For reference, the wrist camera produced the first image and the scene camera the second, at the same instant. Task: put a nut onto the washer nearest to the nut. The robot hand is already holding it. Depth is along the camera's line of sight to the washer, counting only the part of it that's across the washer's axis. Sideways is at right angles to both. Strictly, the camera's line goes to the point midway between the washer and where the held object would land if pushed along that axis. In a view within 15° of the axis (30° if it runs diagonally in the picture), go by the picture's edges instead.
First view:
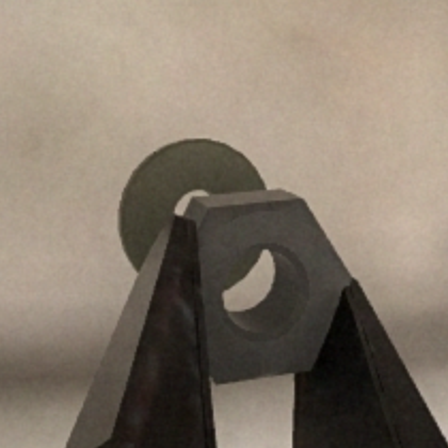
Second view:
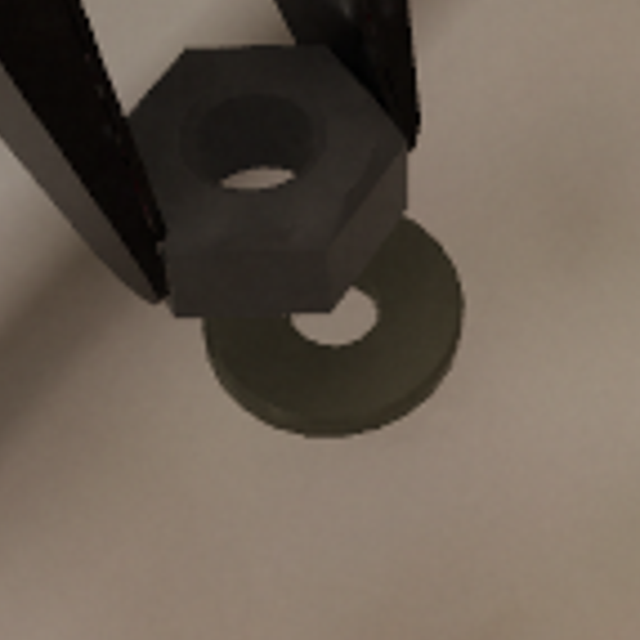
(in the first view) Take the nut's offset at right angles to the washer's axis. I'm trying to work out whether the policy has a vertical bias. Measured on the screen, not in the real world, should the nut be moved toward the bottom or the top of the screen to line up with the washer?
Top
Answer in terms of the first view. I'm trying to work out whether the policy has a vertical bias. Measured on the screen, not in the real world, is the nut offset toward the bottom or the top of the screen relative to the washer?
Bottom
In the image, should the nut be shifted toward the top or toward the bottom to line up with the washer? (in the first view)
Toward the top
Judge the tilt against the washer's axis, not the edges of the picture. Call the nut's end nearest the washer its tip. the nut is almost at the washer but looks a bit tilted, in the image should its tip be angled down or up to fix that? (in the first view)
its tip should be angled down.
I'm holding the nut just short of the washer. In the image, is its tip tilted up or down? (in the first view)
Up
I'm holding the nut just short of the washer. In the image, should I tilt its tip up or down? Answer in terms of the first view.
Down
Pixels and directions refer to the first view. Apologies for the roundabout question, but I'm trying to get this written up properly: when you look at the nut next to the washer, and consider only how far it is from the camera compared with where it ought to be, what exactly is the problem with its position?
It's too far from the camera
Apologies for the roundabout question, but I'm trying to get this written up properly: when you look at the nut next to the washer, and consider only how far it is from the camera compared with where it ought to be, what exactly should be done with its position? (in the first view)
Move it closer to the camera
